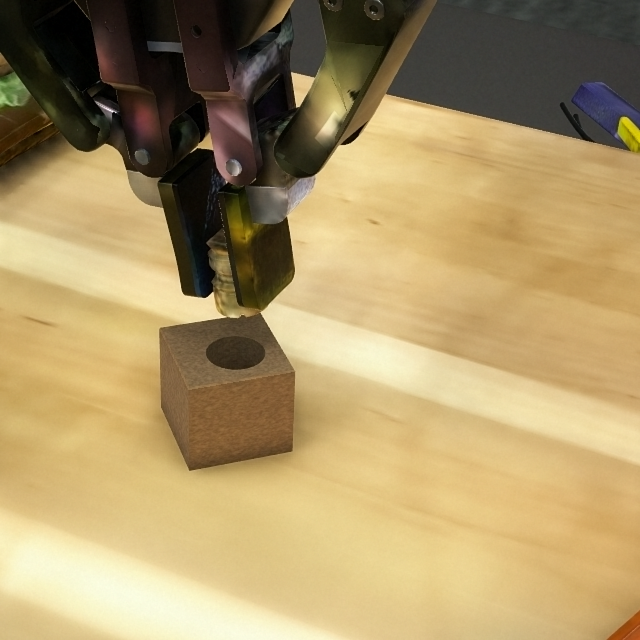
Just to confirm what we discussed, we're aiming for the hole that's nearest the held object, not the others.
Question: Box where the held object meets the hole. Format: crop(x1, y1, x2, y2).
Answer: crop(170, 250, 310, 390)
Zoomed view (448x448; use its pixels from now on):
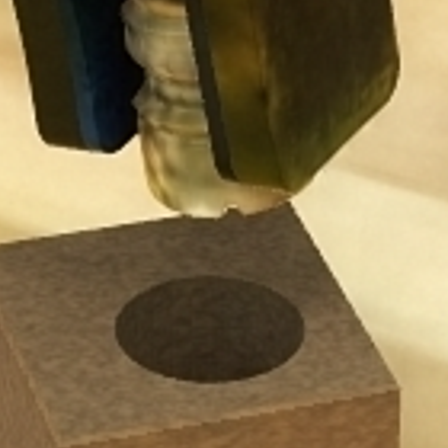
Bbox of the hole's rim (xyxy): [115, 276, 304, 382]
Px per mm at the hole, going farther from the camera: 6.3
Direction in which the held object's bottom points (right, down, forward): [0.12, 0.86, 0.50]
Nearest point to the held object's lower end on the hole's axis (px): [211, 210]
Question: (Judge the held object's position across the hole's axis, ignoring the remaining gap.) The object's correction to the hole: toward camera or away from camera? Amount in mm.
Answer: Toward camera, 5 mm.
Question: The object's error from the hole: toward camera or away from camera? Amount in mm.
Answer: Away from camera, 5 mm.
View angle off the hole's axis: 56 degrees
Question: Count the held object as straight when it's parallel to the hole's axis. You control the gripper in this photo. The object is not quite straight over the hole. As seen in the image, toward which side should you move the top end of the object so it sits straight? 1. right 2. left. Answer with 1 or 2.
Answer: 1
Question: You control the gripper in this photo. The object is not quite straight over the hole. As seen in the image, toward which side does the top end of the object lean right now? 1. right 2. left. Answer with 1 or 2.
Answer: 2
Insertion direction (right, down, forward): [-0.04, 0.84, 0.54]
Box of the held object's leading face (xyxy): [149, 138, 322, 227]
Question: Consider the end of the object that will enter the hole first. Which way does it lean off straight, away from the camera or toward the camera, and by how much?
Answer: Toward the camera, 3°
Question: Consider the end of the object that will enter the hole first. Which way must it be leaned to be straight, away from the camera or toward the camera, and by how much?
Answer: Away from the camera, 3°
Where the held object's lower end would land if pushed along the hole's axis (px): [234, 300]
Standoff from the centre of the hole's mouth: 1.2 cm
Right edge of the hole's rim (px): [305, 329]
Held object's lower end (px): [236, 182]
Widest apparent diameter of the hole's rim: 190 px
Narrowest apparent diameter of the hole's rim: 106 px
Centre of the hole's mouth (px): [210, 328]
